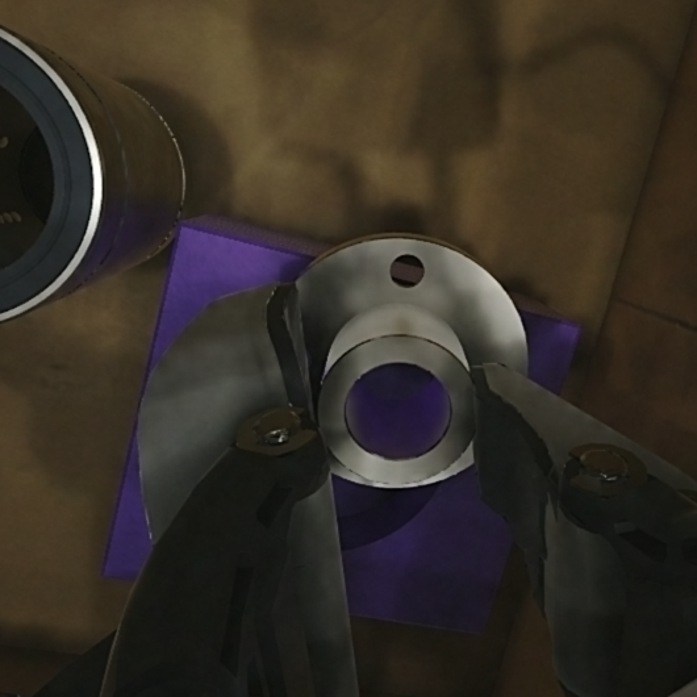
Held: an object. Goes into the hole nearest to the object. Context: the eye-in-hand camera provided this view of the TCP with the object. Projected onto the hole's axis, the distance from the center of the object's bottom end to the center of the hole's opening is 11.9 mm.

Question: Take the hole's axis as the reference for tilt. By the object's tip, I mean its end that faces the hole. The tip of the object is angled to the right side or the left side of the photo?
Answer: It is angled to the right side.

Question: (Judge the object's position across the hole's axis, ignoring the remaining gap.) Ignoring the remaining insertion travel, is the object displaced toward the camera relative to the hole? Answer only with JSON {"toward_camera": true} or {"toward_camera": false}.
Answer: {"toward_camera": true}

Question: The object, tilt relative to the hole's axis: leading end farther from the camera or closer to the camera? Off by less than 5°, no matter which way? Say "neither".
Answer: neither
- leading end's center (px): (395, 359)
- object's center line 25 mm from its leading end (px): (398, 409)
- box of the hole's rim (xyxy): [201, 315, 453, 552]
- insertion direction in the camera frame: [-0.14, -0.18, 0.97]
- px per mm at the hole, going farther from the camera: 4.0
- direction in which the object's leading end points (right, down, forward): [-0.03, -0.25, 0.97]
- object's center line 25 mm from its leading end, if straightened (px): (412, 399)
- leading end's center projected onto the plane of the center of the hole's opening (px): (389, 345)
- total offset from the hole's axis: 26 mm
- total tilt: 7.2°
